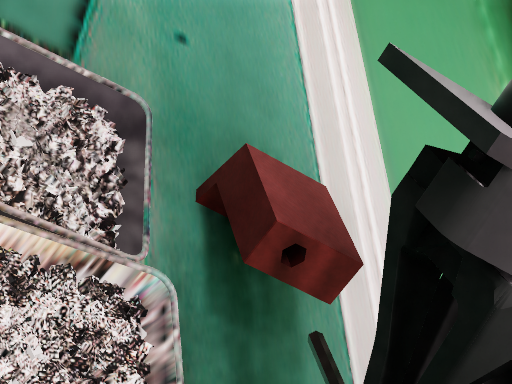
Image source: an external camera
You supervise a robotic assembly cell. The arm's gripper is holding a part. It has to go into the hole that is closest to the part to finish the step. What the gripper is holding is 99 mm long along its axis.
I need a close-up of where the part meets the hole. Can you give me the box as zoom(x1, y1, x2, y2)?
zoom(190, 184, 390, 384)
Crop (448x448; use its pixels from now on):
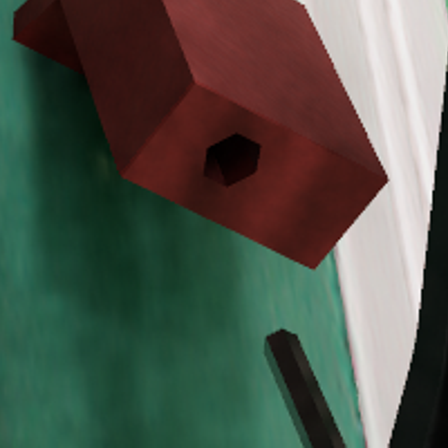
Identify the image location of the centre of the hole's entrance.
(231, 160)
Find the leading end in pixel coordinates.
(279, 343)
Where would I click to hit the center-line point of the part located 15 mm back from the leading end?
(308, 408)
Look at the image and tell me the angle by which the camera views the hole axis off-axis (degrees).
37
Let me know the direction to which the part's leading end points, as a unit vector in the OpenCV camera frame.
[-0.22, -0.50, 0.84]
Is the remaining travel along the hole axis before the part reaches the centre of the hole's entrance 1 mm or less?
No
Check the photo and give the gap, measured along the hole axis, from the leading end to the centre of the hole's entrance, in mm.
32.5
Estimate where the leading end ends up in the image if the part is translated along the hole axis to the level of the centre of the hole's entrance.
(228, 211)
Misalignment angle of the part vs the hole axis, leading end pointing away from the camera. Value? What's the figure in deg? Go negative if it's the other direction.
0
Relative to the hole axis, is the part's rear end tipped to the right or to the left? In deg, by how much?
1° right
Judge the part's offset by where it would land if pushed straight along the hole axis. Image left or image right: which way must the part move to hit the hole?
Image right
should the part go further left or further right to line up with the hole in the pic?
further right
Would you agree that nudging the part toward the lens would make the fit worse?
No
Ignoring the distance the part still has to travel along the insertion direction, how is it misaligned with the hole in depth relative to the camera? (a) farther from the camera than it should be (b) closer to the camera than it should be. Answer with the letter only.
a
